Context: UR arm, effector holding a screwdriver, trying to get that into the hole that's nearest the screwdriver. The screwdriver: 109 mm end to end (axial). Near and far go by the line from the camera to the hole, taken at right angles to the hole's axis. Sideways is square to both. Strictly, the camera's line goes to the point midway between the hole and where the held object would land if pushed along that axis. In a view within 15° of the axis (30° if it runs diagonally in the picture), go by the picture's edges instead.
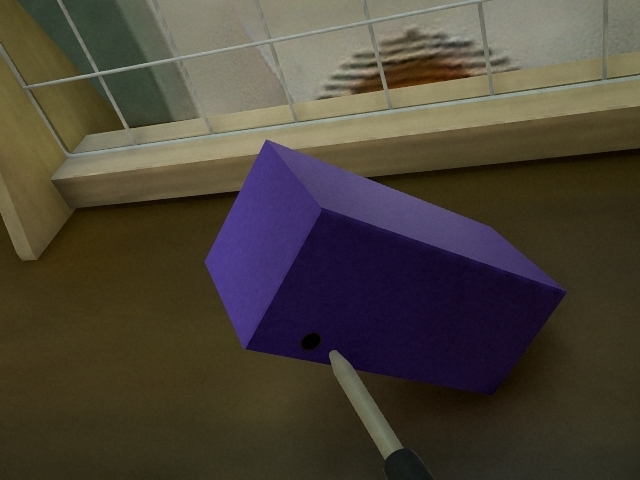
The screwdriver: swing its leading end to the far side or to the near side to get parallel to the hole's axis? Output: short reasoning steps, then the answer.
If it were straight, the screwdriver would be seen about 47° from end-on
It's seen about 49° from end-on
Its rear end leans 49 - 47 = 2° to the far side, so its leading end points to the near side
=> far side
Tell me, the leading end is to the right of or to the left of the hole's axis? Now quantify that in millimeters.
right, 3.3 mm
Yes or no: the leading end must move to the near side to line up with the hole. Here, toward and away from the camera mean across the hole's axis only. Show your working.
Leading end at x=333, y=353, hole at x=311, y=341
Gap along the axis ≈ 9.6 mm
Pushed straight in, it lands at x=319, y=330
Its miss has a component of 5.3 px to the near side
Scale that way ≈ 2.68 px/mm
Offset = 5.3 / 2.68 = 2.0 mm
=> no
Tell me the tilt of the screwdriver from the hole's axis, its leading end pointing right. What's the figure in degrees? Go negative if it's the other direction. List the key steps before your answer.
Leading end at x=333, y=353
30 mm back along its center line: x=387, y=443
If it were straight, that would be at x=386, y=441
The difference has a component of 0.2 px right
At about 4.59 px/mm, that's 0.2 / 4.59 = 0.0 mm
Its rear end leans asin(0.0 / 30) = 0° that way
=> 0
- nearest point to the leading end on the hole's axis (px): x=324, y=365
